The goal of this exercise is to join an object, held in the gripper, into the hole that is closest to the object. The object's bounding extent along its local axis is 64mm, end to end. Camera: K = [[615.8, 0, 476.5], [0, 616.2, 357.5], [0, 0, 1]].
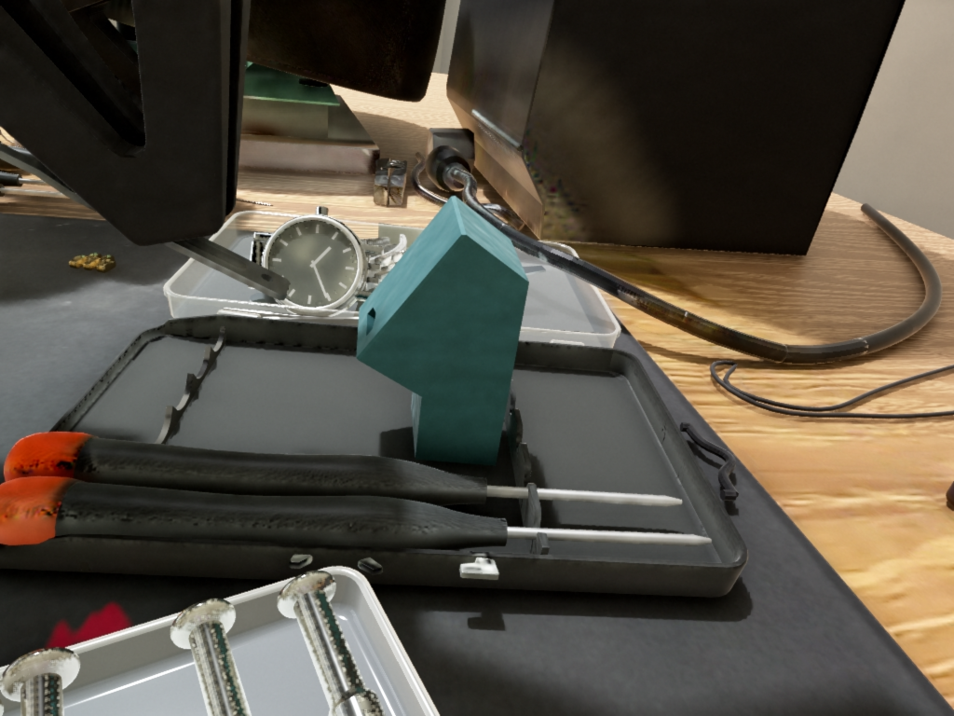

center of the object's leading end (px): (287, 291)
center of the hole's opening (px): (371, 319)
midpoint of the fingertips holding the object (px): (188, 229)
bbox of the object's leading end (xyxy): [283, 280, 291, 302]
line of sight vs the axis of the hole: 74°
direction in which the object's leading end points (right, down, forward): [0.82, 0.42, 0.39]
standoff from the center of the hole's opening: 14.9 mm
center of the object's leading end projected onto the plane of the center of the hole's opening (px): (355, 332)
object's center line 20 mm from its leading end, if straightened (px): (182, 227)
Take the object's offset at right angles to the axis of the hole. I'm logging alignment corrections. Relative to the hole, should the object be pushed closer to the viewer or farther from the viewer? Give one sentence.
It should be pushed closer to the viewer.
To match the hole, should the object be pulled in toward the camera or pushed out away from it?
Pulled in
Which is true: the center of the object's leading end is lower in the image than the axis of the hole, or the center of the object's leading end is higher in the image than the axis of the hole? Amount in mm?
3.6 mm lower
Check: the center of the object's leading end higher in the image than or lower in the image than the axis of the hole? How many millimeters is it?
3.6 mm lower
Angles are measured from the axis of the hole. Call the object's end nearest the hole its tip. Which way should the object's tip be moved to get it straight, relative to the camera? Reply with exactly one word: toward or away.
away
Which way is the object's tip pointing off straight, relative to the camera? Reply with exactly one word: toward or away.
toward
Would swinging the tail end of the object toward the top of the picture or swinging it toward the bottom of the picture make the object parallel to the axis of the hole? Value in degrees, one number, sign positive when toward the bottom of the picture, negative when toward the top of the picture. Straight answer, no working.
-5
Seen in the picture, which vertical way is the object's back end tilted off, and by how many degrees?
Down, 5°
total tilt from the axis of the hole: 6°
